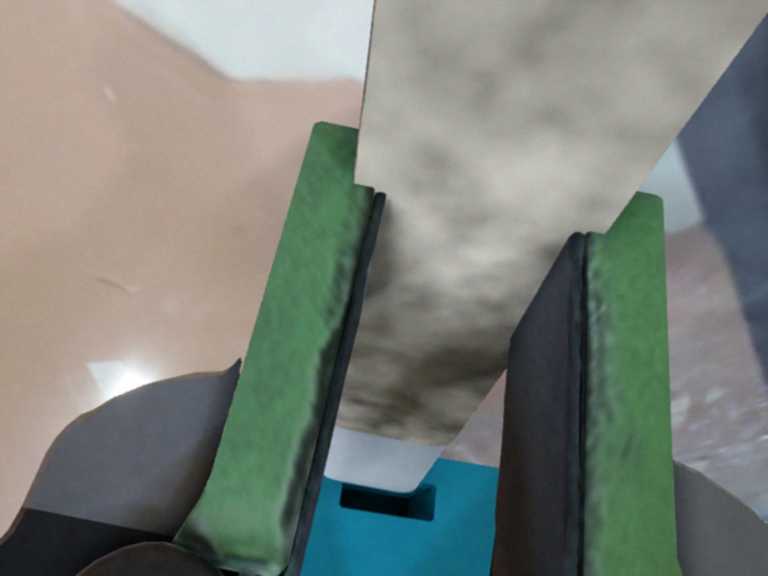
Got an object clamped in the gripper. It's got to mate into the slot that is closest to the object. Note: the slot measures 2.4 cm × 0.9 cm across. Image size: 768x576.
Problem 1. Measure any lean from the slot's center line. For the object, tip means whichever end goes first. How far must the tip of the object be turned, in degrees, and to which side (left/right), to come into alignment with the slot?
3 degrees, left
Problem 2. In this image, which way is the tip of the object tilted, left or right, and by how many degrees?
Right, 3 degrees
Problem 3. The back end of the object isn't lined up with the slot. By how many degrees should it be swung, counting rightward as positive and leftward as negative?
+3°
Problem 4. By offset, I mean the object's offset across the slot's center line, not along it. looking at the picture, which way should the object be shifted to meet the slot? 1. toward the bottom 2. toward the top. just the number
1
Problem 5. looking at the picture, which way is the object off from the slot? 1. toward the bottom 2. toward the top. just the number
2
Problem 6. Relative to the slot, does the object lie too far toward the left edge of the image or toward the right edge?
It lies too far toward the left edge.
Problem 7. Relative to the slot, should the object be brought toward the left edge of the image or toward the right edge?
It should be brought toward the right edge.
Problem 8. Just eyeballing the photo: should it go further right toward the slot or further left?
It should go further right.
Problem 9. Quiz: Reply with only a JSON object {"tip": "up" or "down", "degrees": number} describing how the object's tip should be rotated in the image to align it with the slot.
{"tip": "up", "degrees": 6}
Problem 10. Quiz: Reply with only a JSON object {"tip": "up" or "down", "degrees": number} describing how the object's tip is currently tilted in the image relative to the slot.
{"tip": "down", "degrees": 6}
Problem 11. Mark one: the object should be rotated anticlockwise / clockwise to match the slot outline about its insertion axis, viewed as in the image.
anticlockwise
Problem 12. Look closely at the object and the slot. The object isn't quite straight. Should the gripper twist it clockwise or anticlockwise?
anticlockwise
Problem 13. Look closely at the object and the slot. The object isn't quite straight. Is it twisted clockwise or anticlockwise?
clockwise
